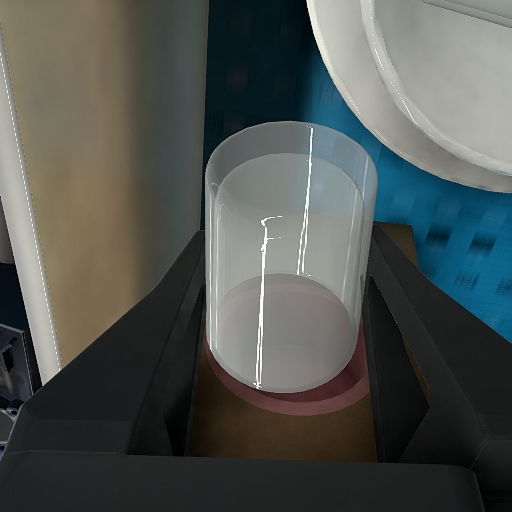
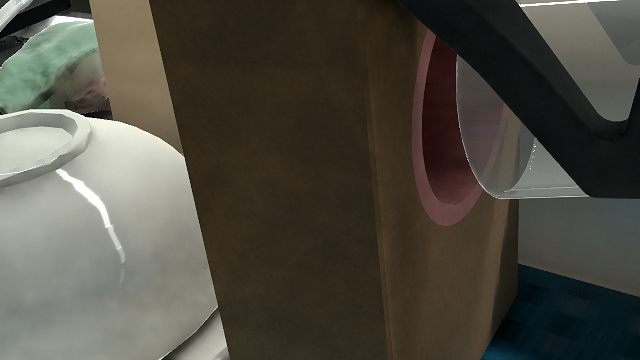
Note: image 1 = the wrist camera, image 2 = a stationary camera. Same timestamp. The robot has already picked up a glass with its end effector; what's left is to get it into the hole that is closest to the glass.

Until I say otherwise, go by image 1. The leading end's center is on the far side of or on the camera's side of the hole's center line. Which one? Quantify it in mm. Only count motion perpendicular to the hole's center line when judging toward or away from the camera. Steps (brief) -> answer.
Image 1: leading end at (281, 326), hole at (295, 340)
Image 2: leading end at (501, 88), hole at (469, 93)
Let g be the gap along the axis, d the offset away from image 1's camera, and s the offset to the right in image 1
s ≈ -4.7 mm
In image 1 it looks 3.9 mm out along the axis: 0.7 g + 0.71 d + 0.01 s = 3.9
In image 2 it looks -2.0 mm across the axis (down is positive): 0.89 d + 0.46 s = -2.0
Solving: g = 5.5 mm, d = 0.2 mm
Final answer: 0.2 mm to the far side
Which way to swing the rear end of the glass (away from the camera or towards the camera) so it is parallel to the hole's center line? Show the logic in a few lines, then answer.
If it were straight, the glass would be seen about 46° from end-on
It's seen about 36° from end-on
Its rear end leans 46 - 36 = 10° towards the camera, so its leading end points away from the camera
Final answer: away
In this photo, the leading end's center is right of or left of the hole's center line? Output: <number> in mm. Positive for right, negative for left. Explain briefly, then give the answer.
Leading end at (281, 326), hole at (295, 340)
Gap along the axis ≈ 5.4 mm
Pushed straight in, it lands at (280, 338)
Its miss has a component of 14.7 px left
Scale that way ≈ 3.1 px/mm
Offset = 14.7 / 3.1 = 4.7 mm
Final answer: -4.7
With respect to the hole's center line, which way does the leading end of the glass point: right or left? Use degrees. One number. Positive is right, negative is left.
0
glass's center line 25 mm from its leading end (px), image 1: (285, 273)
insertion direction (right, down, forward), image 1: [-0.03, 0.81, 0.59]
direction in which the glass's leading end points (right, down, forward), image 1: [0.00, 0.69, 0.72]
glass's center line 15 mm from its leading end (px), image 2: (572, 84)
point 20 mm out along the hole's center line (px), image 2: (564, 104)
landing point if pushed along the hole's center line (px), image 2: (477, 85)
